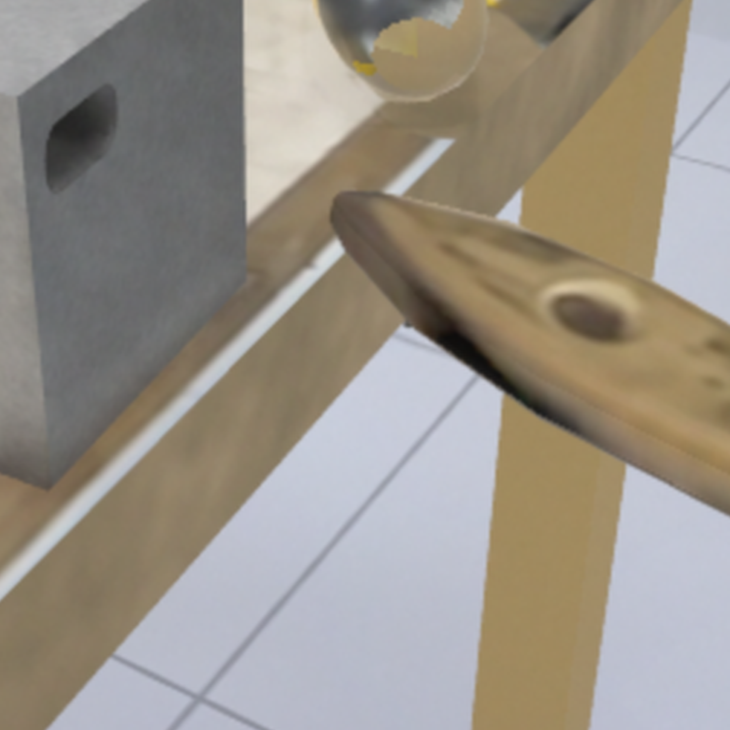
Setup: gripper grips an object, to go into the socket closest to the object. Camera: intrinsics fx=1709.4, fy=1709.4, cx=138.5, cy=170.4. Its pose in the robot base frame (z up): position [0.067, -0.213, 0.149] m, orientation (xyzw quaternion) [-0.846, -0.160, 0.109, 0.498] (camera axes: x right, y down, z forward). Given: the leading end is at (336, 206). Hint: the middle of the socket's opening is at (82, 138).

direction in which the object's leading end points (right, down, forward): [-0.74, -0.40, 0.54]
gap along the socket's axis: 35 mm
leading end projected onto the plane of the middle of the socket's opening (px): (83, 140)
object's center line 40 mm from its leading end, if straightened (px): (684, 298)
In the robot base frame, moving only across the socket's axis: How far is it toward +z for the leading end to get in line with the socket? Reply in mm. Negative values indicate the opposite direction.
0
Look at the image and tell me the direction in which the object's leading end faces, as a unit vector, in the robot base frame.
[-0.93, 0.34, 0.11]
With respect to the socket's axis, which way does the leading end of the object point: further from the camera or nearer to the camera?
further
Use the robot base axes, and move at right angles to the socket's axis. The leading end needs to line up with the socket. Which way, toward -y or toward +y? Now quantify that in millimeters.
0 mm
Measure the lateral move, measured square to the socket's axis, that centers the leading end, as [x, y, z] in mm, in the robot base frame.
[0.0, -0.3, 0.4]
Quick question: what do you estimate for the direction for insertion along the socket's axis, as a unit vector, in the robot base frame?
[-0.99, 0.15, 0.00]
